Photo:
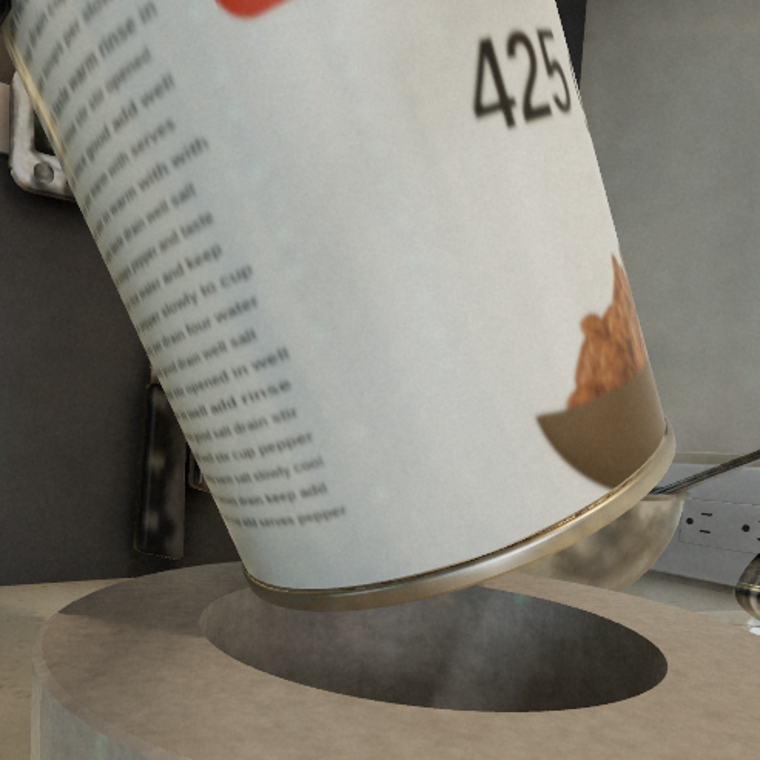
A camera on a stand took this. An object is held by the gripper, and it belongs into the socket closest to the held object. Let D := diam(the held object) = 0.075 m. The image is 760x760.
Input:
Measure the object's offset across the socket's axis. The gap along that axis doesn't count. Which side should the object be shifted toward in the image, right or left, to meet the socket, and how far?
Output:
Left, 2.2 mm
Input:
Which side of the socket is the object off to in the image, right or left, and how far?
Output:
Right, 2.2 mm
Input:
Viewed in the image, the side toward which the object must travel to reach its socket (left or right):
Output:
Left
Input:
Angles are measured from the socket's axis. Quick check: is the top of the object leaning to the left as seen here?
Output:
Yes.
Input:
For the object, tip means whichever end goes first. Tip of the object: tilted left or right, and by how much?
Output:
Right by 22°
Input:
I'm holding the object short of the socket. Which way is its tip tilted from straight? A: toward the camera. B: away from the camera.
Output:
B
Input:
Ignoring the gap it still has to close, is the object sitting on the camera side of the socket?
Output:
No
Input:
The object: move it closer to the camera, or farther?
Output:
Closer
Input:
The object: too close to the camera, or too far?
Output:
Too far
